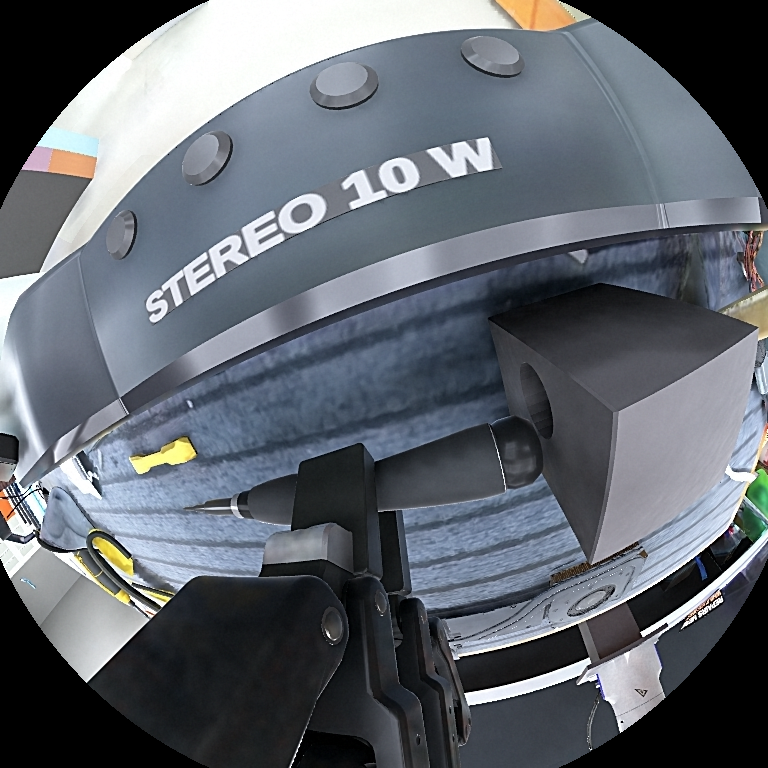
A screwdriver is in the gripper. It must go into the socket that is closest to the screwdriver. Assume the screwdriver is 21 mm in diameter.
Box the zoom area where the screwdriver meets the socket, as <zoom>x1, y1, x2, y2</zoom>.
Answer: <zoom>350, 320, 620, 590</zoom>
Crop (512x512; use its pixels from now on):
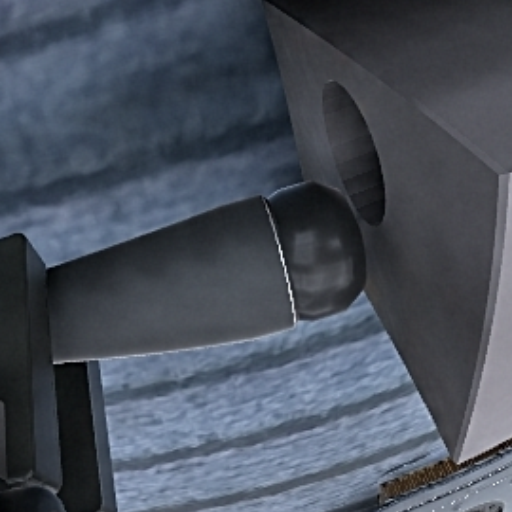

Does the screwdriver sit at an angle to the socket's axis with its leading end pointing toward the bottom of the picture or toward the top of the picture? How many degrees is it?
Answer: down, 2 deg

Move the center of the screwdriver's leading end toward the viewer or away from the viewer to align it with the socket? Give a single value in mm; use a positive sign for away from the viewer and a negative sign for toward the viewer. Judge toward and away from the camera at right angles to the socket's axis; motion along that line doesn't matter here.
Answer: 0.3

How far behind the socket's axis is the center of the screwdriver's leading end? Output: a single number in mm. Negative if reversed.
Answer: -0.3
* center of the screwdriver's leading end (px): (358, 235)
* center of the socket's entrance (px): (352, 153)
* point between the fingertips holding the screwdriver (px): (0, 304)
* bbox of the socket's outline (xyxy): [322, 79, 385, 226]
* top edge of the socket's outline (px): (325, 83)
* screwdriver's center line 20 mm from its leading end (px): (234, 273)
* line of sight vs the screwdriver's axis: 78 deg
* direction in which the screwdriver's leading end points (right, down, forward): [0.93, -0.29, -0.24]
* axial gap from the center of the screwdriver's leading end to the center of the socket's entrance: 3.2 mm
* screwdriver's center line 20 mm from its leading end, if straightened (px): (236, 278)
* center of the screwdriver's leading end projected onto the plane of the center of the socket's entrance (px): (377, 228)
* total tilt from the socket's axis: 4 deg
